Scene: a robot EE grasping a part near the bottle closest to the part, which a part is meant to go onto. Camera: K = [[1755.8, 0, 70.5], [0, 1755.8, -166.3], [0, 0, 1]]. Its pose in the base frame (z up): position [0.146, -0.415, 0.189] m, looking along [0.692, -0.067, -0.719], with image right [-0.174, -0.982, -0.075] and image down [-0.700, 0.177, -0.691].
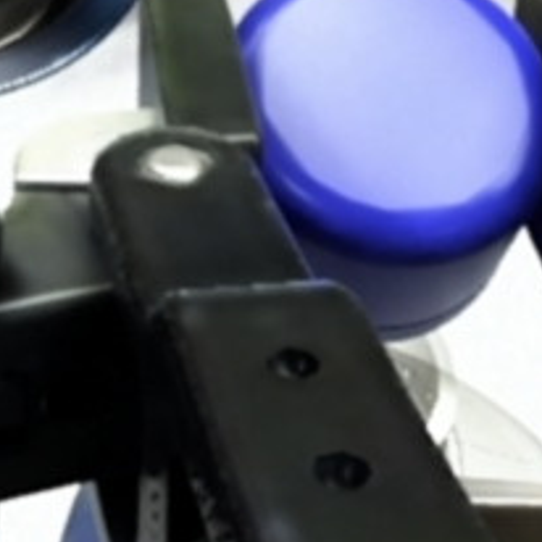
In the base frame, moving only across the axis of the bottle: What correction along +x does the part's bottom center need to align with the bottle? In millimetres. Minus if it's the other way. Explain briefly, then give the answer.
Move right ≈ -0.2 mm, along [-0.34, -0.94, 0.00]
Move farther from the camera ≈ -2.7 mm, along [0.94, -0.34, 0.00]
x: -0.2 × -0.34 + -2.7 × 0.94 = -2.5 mm
Final answer: -2.5

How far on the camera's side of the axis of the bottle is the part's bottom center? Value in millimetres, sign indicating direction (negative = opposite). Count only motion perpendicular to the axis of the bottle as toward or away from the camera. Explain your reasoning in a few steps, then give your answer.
Bottom at (353, 195), bottle at (338, 374)
Gap along the axis ≈ 31.7 mm
Pushed straight on, it lands at (342, 351)
Its miss has a component of 23.0 px farther from the camera
Scale that way ≈ 8.43 px/mm
Offset = 23.0 / 8.43 = 2.7 mm
Final answer: -2.7

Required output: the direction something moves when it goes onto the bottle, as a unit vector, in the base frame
[0.00, 0.00, -1.00]

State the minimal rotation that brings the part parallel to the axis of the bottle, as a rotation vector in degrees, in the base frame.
[-4, 9, 0]

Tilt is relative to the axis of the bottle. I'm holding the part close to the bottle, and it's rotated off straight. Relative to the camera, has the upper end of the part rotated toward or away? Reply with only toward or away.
toward

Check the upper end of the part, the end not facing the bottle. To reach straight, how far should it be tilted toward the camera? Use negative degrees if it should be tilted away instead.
-7°

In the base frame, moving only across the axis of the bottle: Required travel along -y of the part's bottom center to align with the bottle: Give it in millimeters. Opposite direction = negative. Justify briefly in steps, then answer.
Move right ≈ -0.2 mm, along [-0.34, -0.94, 0.00]
Move farther from the camera ≈ -2.7 mm, along [0.94, -0.34, 0.00]
y: -0.2 × -0.94 + -2.7 × -0.34 = 1.1 mm
Final answer: -1.1
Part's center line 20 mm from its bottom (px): (389, 98)
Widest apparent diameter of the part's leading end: 316 px
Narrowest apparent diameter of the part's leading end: 276 px
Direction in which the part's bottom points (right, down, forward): [-0.03, 0.59, 0.81]
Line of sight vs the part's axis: 27°
